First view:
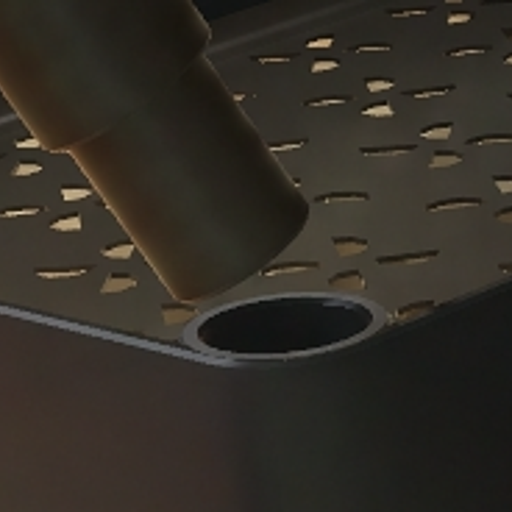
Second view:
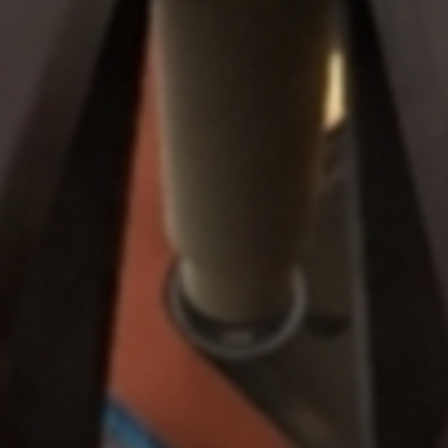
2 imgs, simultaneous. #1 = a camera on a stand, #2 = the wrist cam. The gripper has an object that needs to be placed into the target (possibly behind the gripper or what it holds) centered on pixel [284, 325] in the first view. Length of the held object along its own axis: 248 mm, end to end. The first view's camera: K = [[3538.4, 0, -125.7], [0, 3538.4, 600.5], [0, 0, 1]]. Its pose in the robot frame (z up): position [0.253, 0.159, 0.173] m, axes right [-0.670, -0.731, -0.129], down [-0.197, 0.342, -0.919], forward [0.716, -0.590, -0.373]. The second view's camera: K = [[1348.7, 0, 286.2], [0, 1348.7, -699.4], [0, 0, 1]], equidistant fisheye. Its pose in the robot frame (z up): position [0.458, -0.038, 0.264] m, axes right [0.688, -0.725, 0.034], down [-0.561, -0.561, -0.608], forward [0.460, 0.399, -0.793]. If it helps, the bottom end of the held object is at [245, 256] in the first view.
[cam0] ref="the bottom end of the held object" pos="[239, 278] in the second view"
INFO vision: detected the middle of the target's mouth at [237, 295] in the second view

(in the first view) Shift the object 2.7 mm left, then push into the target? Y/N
No. That move goes the wrong way. Swing the object's back end 29° right, pivoting on its leading end. Move the object 2.7 mm right. Then slide it straight in.
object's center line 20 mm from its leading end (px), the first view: [108, 63]
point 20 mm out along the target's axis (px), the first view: [263, 93]
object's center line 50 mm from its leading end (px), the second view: [244, 71]
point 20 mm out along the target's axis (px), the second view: [237, 309]
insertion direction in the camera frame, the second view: [-0.03, 0.61, 0.79]
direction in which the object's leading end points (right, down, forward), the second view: [-0.03, 0.91, 0.40]
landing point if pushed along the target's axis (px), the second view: [239, 275]
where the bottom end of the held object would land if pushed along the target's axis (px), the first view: [251, 327]

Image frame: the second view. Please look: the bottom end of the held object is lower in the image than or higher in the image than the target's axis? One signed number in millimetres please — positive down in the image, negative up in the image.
-2.7

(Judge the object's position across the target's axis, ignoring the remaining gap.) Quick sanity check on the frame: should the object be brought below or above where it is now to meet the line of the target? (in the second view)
Below
